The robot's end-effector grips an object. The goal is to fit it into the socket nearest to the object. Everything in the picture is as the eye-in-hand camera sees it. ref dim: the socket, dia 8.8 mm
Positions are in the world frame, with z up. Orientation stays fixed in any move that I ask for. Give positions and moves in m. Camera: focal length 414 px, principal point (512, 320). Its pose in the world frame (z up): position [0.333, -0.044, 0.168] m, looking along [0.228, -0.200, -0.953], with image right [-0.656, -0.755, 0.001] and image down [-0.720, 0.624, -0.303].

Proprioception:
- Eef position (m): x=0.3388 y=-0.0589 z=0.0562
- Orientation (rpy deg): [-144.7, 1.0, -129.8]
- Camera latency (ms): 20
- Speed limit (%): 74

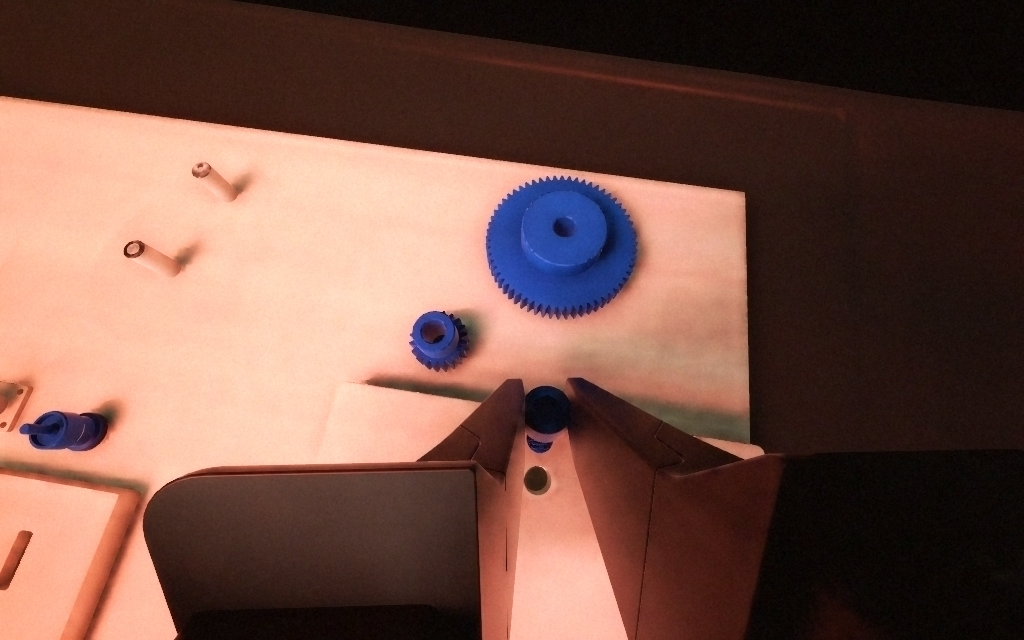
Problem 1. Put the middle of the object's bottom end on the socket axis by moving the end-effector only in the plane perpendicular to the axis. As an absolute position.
x=0.3292 y=-0.0508 z=0.0562
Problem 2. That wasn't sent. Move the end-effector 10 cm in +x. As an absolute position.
x=0.4388 y=-0.0589 z=0.0562
